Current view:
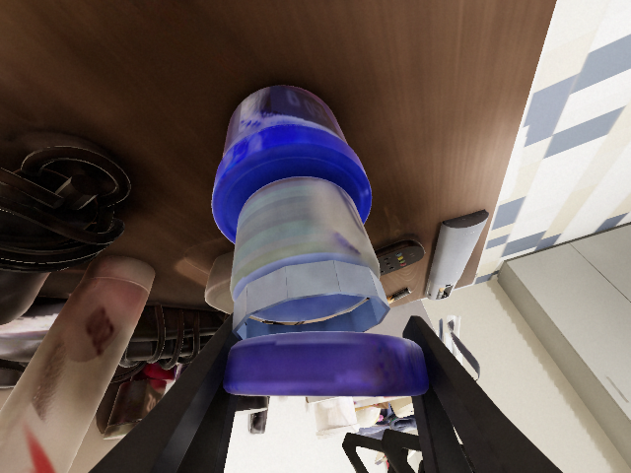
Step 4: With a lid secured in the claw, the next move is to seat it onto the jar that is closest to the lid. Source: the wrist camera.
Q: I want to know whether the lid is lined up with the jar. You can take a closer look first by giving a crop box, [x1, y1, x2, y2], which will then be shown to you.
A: [180, 113, 540, 473]
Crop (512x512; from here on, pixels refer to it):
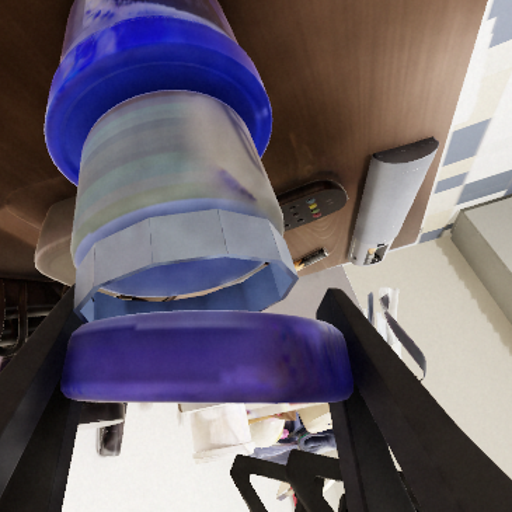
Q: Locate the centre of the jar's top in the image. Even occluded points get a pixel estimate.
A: x=189, y=304
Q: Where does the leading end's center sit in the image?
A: x=207, y=329
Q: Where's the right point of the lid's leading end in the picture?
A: x=333, y=331
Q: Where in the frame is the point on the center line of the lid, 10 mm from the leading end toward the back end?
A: x=207, y=379
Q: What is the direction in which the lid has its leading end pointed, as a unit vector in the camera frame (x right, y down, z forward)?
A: [0.02, -0.85, 0.53]
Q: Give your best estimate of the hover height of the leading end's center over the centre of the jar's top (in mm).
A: 6.4 mm
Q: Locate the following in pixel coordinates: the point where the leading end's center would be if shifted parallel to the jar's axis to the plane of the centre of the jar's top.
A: x=202, y=302
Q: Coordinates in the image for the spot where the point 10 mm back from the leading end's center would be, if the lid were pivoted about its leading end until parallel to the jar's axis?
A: x=215, y=378
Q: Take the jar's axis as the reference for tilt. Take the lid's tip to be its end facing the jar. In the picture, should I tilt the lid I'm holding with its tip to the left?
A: Yes
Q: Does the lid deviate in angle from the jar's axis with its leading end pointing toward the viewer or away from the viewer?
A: Toward
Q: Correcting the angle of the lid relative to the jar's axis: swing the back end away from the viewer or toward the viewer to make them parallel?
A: Toward
